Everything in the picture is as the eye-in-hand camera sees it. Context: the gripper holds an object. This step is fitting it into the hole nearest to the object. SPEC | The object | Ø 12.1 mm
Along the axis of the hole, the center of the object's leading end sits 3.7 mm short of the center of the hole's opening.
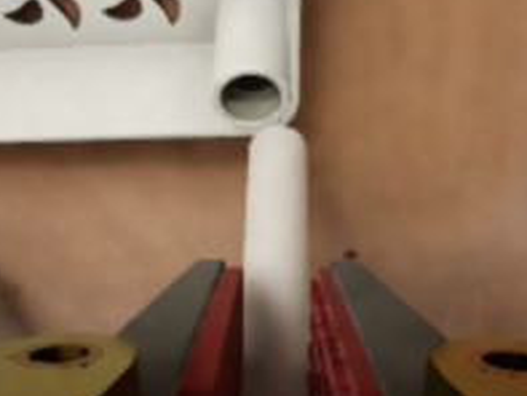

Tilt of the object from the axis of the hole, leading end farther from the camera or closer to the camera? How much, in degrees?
9 degrees farther
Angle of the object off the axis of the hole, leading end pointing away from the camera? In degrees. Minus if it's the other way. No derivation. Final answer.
+9
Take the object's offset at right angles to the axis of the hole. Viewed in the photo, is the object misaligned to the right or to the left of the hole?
Right
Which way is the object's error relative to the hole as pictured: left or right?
Right
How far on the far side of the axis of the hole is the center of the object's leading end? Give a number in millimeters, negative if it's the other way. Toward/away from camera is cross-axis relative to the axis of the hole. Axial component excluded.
+9.7
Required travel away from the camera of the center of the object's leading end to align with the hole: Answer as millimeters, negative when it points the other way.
-9.7
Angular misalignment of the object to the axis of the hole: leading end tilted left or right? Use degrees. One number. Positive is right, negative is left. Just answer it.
0
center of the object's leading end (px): x=277, y=149
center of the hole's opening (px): x=251, y=100
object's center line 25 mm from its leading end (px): x=276, y=234
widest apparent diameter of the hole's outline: 61 px
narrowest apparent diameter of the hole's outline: 48 px
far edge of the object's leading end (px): x=276, y=172
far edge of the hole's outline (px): x=251, y=123
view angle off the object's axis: 39 degrees
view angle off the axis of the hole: 44 degrees
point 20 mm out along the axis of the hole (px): x=248, y=179
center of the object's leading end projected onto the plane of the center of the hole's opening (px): x=277, y=135
